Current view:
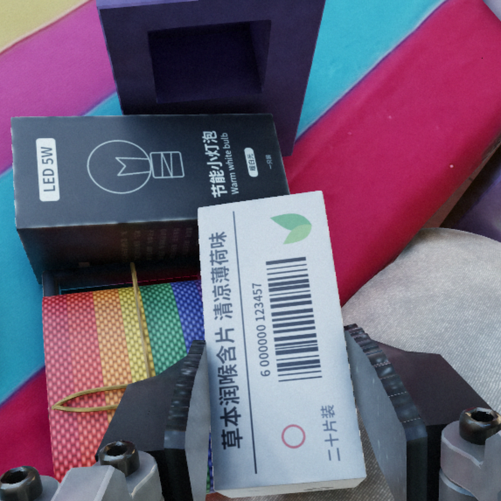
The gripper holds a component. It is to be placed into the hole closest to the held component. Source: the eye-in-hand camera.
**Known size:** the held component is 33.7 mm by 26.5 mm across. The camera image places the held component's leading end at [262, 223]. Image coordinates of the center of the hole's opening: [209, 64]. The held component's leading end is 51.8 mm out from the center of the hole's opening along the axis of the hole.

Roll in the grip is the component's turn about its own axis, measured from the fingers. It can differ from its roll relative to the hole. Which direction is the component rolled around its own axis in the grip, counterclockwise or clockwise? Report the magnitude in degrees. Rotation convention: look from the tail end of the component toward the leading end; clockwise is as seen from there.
Counterclockwise, 3 degrees
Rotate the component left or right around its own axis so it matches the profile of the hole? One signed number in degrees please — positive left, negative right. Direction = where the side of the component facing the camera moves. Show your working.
Across its leading end, its midline runs from [205, 231] to [320, 216]
Matched to the hole, that would run from [204, 226] to [320, 221]
So it's rolled about 9° left
So: -9
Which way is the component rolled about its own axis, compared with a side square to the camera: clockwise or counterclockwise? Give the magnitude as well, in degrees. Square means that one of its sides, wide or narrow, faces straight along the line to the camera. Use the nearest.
Counterclockwise, 1 degree
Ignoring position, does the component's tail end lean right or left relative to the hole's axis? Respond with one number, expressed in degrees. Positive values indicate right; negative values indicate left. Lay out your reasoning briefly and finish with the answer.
Leading end at [262, 223]
50 mm back along its center line: [280, 393]
If it were straight, that would be at [295, 394]
The difference has a component of 14.0 px left
At about 3.92 px/mm, that's 14.0 / 3.92 = 3.6 mm
Its tail end leans asin(3.6 / 50) = 4° that way, so its leading end points right
So: -4
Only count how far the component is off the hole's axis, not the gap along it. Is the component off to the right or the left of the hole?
It's off to the right.
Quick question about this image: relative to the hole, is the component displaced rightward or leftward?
It's displaced rightward.
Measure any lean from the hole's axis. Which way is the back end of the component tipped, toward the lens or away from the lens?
Toward the lens
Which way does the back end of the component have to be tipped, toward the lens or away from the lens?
Away from the lens
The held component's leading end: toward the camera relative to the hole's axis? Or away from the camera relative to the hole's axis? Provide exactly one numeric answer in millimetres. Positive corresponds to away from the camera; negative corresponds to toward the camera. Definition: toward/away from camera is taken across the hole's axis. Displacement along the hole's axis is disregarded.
8.0
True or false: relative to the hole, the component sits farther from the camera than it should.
True
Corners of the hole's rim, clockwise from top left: [145, 30], [272, 18], [263, 93], [156, 104]
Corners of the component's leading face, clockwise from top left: [196, 206], [322, 188], [319, 239], [212, 253]
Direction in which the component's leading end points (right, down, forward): [-0.07, -0.93, 0.35]
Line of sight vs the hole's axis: 46 degrees
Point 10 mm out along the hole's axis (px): [214, 91]
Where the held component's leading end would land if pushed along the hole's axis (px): [235, 79]
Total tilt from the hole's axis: 5 degrees
